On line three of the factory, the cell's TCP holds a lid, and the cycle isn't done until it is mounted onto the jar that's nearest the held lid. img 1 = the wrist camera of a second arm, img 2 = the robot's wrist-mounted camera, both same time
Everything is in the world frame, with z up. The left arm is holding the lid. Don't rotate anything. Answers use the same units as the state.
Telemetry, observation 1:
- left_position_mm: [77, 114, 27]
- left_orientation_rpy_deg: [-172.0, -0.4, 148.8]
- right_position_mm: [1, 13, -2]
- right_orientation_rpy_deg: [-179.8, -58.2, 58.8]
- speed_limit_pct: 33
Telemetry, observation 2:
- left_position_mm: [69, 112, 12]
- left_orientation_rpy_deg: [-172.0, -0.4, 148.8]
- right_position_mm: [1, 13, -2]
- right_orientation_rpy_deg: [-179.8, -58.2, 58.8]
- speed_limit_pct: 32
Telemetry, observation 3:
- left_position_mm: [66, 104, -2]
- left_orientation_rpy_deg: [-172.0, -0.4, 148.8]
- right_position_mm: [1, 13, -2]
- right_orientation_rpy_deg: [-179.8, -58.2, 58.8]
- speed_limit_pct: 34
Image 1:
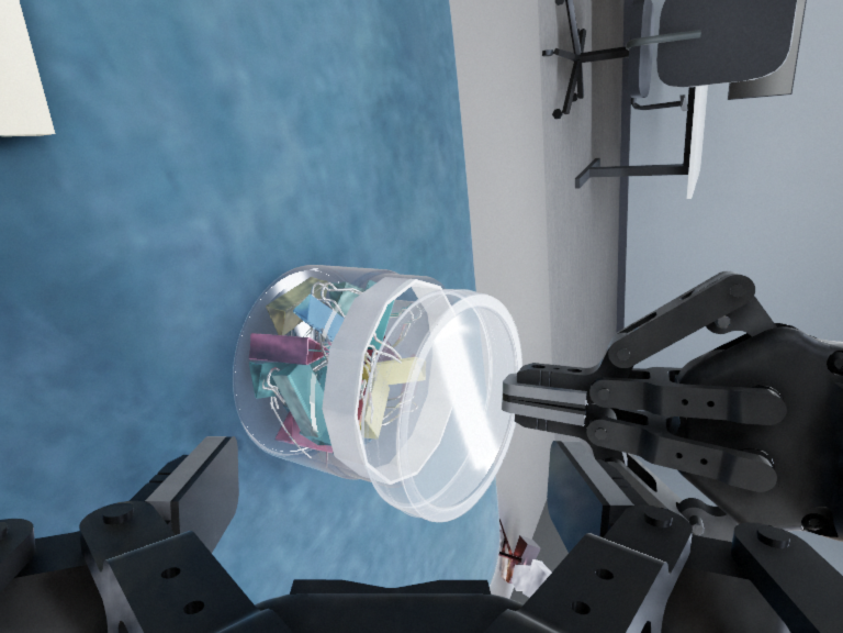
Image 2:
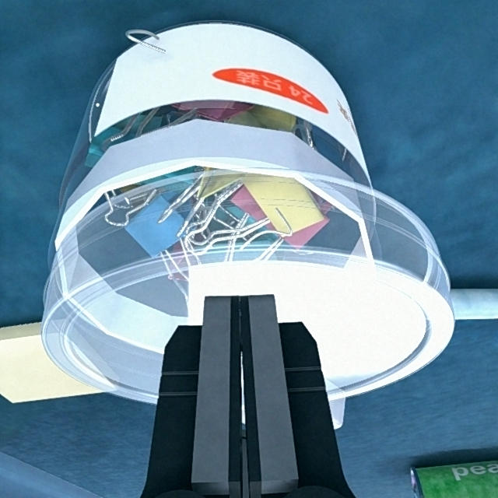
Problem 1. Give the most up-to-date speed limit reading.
34%

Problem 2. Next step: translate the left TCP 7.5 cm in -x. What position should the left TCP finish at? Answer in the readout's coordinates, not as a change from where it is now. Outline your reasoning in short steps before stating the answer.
Now at [66, 104, -2]
Move by [-75, 0, 0]
x: 66 - 75 = -9
y: 104 + 0 = 104
z: -2 + 0 = -2
Final answer: [-9, 104, -2]

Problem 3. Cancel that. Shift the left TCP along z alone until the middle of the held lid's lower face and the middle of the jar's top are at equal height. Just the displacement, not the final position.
[0, 0, -7]

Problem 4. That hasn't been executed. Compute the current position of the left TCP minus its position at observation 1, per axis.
[-11, -10, -29]
